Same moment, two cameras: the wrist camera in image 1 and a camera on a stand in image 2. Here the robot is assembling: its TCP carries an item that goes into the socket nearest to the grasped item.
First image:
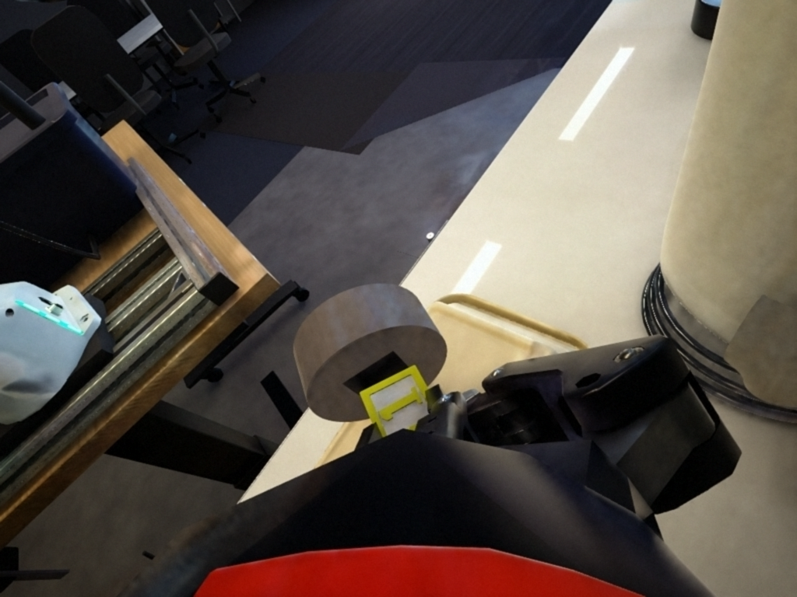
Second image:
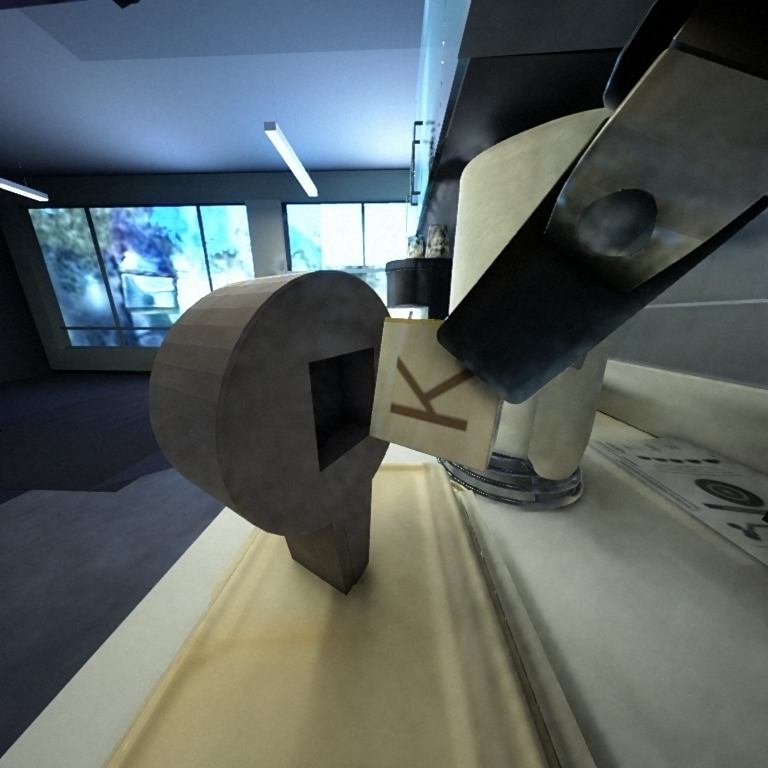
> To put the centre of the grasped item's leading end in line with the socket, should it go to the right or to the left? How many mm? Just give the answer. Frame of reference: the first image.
Left, 3.0 mm
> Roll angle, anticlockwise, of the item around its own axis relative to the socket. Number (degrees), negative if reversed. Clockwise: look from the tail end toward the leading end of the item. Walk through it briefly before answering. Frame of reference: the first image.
Across its leading end, its midline runs from [367, 405] to [419, 378]
Matched to the socket, that would run from [369, 407] to [417, 376]
So it's rolled about 13° clockwise
=> -13
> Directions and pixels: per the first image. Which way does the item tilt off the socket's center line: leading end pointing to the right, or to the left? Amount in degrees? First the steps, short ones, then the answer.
Leading end at [393, 391]
20 mm back along its center line: [410, 427]
If it were straight, that would be at [409, 427]
The difference has a component of 0.8 px to the right
At about 2.16 px/mm, that's 0.8 / 2.16 = 0.4 mm
Its tail end leans asin(0.4 / 20) = 1° that way, so its leading end points to the left
=> Left, 1 degree
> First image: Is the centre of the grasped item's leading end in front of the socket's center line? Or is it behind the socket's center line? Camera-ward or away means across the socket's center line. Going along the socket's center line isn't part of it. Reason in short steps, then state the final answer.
The first image: leading end at [393, 391], socket at [381, 379]
The second image: leading end at [399, 377], socket at [349, 403]
Let g be the gap along the axis, d the offset away from the first image's camera, and s the offset to the right in the first image
s ≈ 3.0 mm
In the first image it looks 8.3 mm out along the axis: 0.86 g + 0.51 d = 8.3
In the second image it looks -11.0 mm across the axis (down is positive): 0.98 d - 0.22 s = -11.0
Solving: g = 15.9 mm, d = -10.6 mm
=> In front
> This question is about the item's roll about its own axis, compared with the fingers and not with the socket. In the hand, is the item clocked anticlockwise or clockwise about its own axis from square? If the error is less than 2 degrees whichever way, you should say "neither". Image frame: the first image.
Clockwise
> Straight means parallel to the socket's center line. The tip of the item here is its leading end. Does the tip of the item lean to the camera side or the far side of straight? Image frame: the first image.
It leans to the camera side, by 2°.
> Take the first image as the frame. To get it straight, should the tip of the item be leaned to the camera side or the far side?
Lean it 2° to the far side.
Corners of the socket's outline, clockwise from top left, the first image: [341, 383], [393, 350], [416, 374], [370, 403]
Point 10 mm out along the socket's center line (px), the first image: [388, 394]
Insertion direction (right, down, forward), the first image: [-0.38, -0.66, 0.65]
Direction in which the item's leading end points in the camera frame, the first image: [-0.41, -0.67, 0.62]
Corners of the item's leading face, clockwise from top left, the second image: [384, 316], [423, 333], [410, 418], [368, 436]
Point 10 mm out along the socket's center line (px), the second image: [374, 409]
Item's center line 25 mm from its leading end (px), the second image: [486, 392]
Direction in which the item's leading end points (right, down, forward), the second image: [-0.87, -0.17, 0.47]
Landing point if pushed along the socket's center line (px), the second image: [357, 371]
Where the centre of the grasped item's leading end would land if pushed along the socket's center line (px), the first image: [382, 367]
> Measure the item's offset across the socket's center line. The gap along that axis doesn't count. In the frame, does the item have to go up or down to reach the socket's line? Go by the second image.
It has to go down in the frame.
